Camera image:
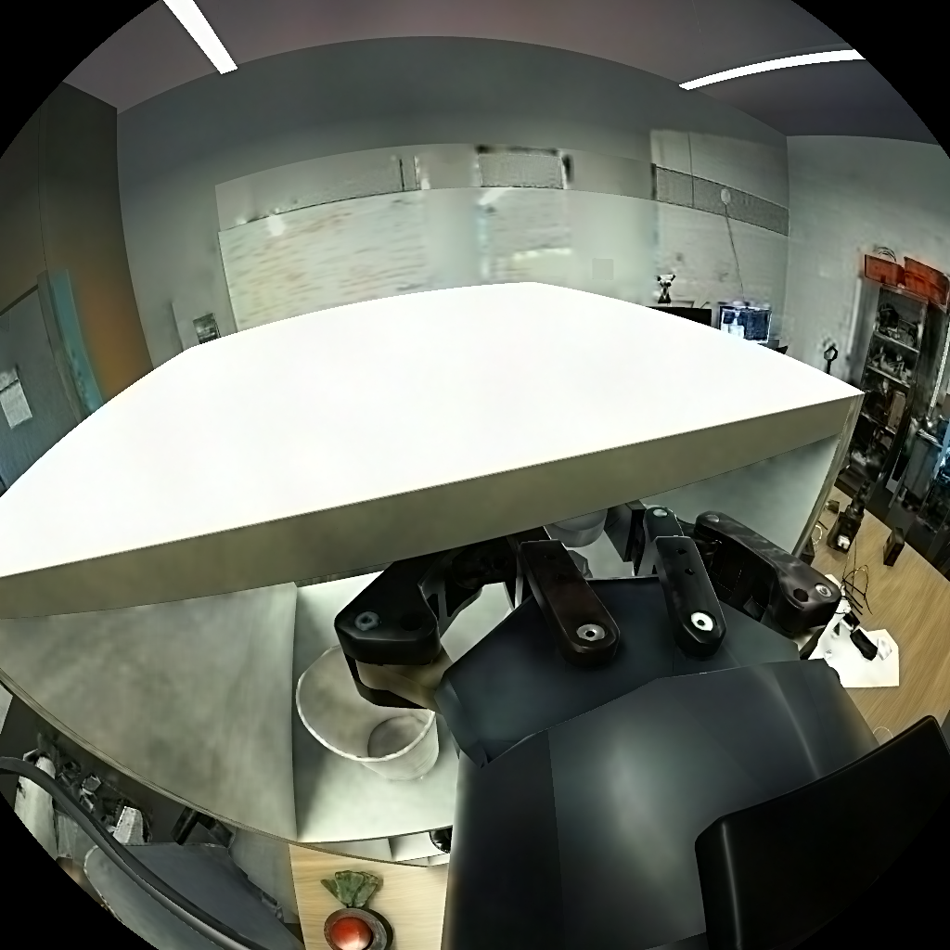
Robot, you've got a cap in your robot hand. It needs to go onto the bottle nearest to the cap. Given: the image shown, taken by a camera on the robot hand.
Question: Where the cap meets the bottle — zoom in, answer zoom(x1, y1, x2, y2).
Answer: zoom(500, 460, 640, 600)
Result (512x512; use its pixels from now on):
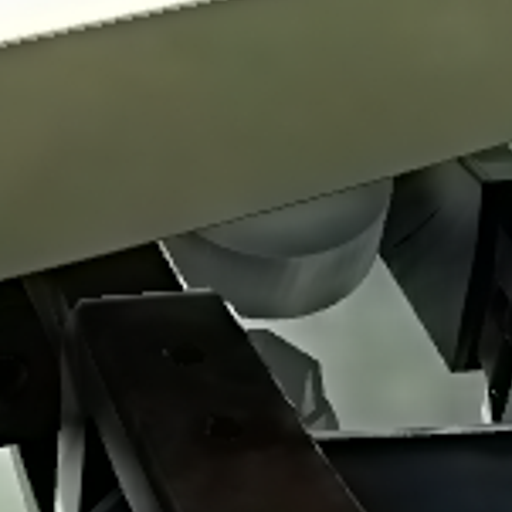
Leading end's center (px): x=260, y=225
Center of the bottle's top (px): x=239, y=387
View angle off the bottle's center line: 44 degrees
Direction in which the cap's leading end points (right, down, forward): [0.07, 0.73, 0.68]
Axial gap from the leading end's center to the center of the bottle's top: 22.4 mm
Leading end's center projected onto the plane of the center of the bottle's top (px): x=246, y=363
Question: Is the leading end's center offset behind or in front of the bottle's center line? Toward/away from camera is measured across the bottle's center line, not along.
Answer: Behind
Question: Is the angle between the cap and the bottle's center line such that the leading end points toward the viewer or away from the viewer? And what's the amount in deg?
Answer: Away, 10 degrees
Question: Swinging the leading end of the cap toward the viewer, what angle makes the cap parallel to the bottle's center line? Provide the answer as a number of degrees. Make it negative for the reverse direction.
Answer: 10
